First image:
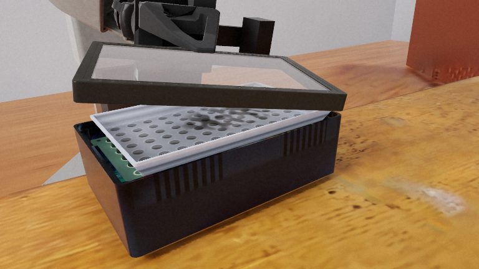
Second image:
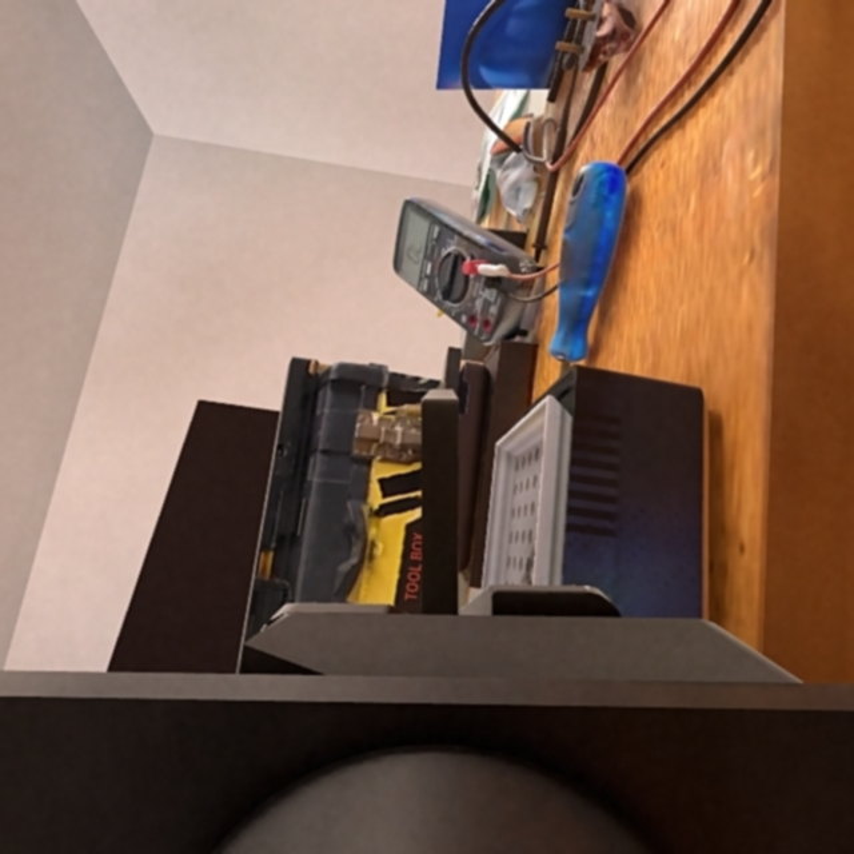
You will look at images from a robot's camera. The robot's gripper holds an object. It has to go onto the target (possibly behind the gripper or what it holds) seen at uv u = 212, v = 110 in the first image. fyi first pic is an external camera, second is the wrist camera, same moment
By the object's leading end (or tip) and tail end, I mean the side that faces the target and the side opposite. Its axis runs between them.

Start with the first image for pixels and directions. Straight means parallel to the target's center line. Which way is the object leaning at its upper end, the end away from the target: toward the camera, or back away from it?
Toward the camera

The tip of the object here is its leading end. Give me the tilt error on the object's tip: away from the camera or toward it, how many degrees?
Away from the camera, 2°

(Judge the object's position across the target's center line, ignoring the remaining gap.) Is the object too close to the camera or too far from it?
Too far

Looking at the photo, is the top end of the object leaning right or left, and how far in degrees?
Right, 9°

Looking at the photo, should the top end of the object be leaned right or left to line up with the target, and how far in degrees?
Left, 9°

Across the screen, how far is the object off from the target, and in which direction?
1.9 mm to the left

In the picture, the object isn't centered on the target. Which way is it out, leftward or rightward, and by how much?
Leftward, 1.9 mm

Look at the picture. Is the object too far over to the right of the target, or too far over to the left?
left
